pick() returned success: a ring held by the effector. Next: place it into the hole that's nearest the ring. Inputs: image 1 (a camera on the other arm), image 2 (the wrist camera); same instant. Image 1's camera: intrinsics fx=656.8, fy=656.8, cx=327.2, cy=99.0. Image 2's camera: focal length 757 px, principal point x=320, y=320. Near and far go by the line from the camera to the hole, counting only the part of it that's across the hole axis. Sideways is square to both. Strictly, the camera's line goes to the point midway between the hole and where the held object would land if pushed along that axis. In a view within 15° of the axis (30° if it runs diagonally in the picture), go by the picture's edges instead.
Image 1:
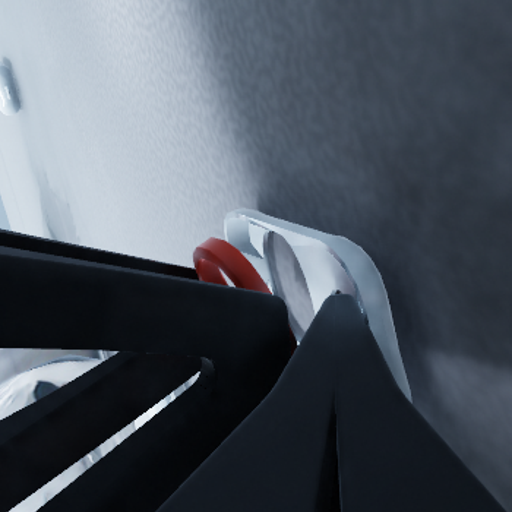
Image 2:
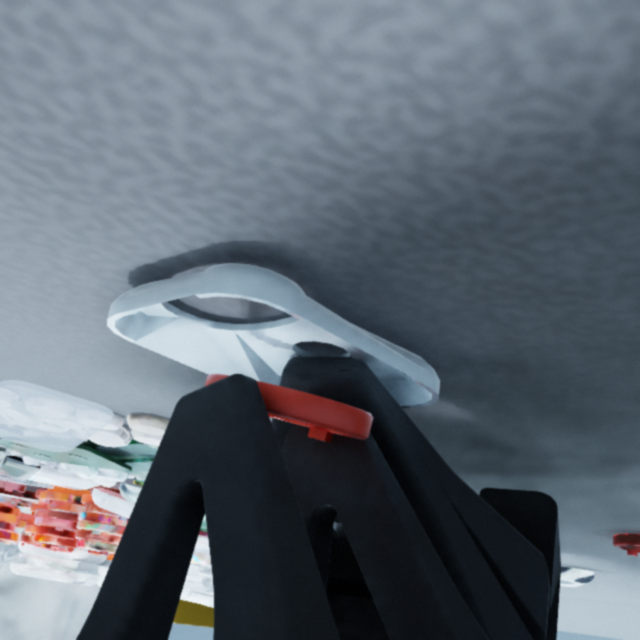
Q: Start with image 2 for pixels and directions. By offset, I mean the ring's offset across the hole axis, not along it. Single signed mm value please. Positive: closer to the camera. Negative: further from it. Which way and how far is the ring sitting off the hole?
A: 5
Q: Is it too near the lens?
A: Yes
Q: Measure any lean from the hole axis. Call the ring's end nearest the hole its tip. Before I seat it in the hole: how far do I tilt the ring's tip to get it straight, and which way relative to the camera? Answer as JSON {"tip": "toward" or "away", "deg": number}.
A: {"tip": "away", "deg": 12}
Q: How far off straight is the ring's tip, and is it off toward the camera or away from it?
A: 12°, toward the camera
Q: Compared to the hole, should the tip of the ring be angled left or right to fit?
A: Left.
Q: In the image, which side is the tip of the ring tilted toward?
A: Right
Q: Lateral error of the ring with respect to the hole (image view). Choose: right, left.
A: Right
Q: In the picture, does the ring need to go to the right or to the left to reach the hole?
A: It needs to go to the left.
